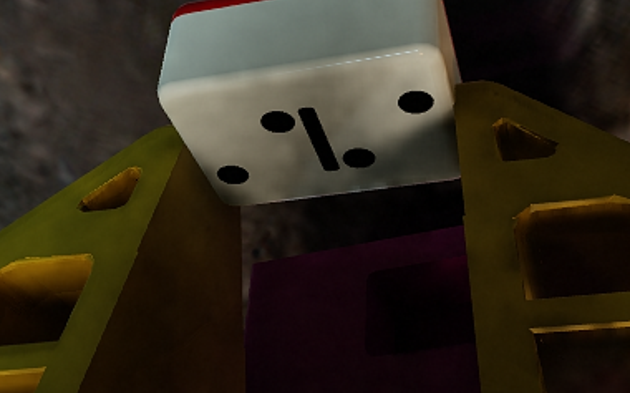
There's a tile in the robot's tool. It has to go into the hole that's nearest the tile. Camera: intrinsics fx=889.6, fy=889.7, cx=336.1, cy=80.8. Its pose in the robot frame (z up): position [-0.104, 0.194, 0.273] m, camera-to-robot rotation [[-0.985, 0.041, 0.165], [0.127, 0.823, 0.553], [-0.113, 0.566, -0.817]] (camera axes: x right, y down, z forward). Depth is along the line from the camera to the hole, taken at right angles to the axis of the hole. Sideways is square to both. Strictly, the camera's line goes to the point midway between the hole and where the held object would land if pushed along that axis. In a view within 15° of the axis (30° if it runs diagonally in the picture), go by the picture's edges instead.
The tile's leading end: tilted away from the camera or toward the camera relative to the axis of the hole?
Away
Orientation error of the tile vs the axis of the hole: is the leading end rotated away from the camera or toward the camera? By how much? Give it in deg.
Away, 5.2°
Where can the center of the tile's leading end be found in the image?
[346, 150]
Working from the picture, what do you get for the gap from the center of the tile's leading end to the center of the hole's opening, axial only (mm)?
36.3 mm
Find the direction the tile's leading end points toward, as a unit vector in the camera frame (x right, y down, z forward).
[0.25, 0.64, 0.72]
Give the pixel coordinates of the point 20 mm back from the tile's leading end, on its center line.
[298, 35]
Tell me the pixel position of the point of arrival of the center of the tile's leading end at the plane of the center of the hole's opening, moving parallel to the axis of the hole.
[435, 302]
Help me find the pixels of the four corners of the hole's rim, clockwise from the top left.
[366, 272], [561, 238], [575, 327], [365, 358]
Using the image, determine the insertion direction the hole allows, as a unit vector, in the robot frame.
[-0.22, 0.95, -0.21]
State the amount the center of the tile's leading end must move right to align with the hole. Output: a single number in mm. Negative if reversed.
3.8
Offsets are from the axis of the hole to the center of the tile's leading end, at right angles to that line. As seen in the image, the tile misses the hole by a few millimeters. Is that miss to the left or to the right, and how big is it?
To the left, 3.8 mm
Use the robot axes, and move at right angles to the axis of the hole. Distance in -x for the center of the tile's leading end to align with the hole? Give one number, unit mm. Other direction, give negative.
4.1
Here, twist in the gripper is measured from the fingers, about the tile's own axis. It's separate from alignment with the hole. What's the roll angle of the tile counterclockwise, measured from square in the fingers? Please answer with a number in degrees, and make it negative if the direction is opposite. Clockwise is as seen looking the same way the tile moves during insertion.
0.4
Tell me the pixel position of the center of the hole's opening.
[463, 298]
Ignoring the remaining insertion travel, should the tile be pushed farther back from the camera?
No.
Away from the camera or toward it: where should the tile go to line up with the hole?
Toward it
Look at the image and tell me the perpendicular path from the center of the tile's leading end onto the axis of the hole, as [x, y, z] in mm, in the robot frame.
[-4.1, -0.9, 0.1]
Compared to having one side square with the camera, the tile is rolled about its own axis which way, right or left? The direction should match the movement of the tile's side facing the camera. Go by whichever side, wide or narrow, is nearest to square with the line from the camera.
Left
